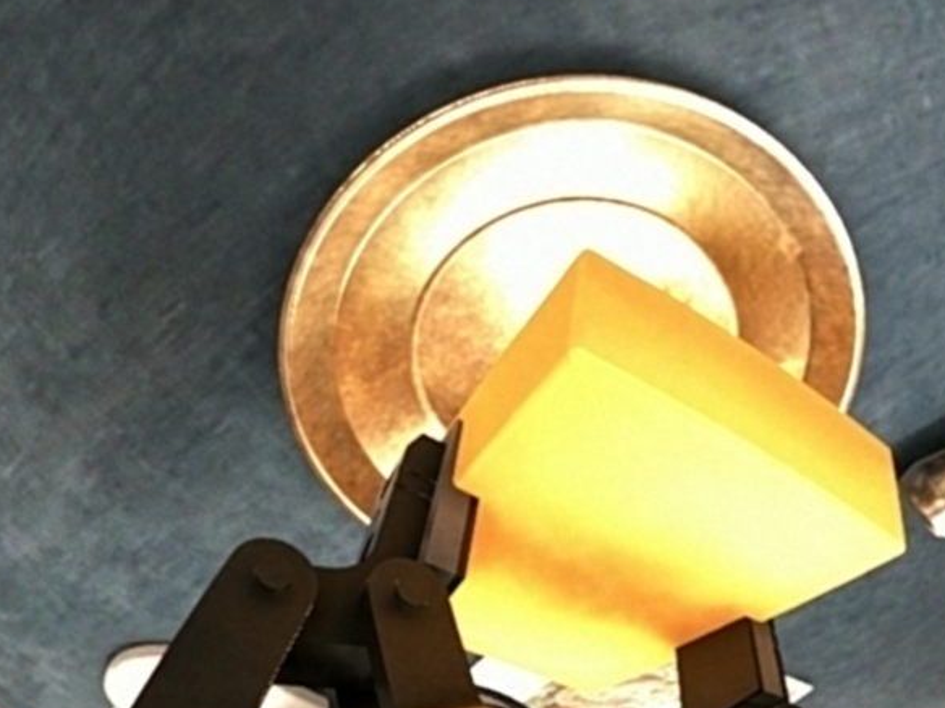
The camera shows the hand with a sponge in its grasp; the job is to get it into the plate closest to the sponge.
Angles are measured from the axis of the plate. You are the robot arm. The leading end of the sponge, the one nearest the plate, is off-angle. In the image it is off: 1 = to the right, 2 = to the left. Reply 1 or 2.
1
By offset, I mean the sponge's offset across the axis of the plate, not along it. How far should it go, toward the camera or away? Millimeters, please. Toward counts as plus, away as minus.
+12.1 mm
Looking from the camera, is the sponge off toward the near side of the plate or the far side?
Far side
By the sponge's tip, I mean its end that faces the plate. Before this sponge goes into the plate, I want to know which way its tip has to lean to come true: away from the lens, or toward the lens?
Away from the lens
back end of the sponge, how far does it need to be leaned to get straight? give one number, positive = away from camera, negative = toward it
-10°
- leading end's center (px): [599, 494]
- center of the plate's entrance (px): [585, 389]
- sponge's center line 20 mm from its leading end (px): [587, 575]
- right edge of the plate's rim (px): [858, 337]
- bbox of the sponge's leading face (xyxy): [378, 240, 897, 622]
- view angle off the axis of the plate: 34°
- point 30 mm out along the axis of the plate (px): [603, 474]
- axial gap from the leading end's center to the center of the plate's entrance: 21.9 mm
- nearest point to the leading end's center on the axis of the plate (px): [598, 449]
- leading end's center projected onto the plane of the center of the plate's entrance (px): [587, 433]
